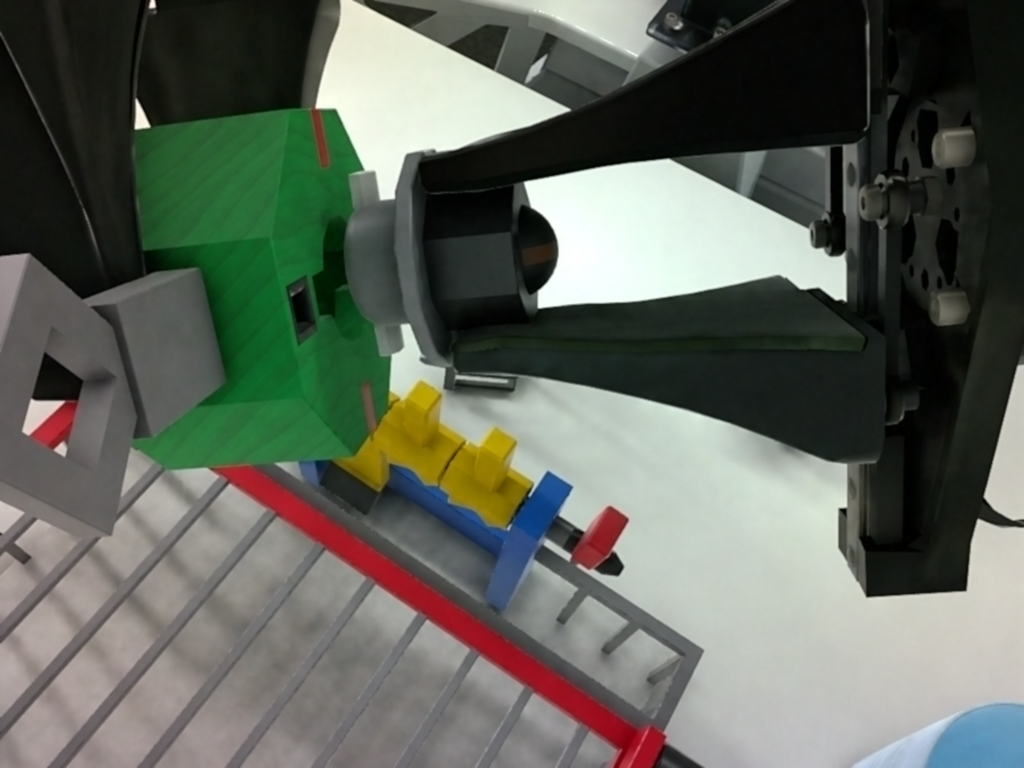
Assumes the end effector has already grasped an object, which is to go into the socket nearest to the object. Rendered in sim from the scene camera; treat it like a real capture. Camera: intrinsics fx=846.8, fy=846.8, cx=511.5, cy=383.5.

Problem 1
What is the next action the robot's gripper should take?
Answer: Tilt the object's rear end 4° away from the viewer, pivoting on its leading end. Shift the object 2.3 mm toward the bottom of the picture and 4.7 mm away from the viewer. Then slide it straight in.
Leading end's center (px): (364, 265)
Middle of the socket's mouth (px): (345, 279)
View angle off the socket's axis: 72°
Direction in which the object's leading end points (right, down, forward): [-0.98, 0.06, 0.19]
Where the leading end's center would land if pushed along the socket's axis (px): (336, 268)
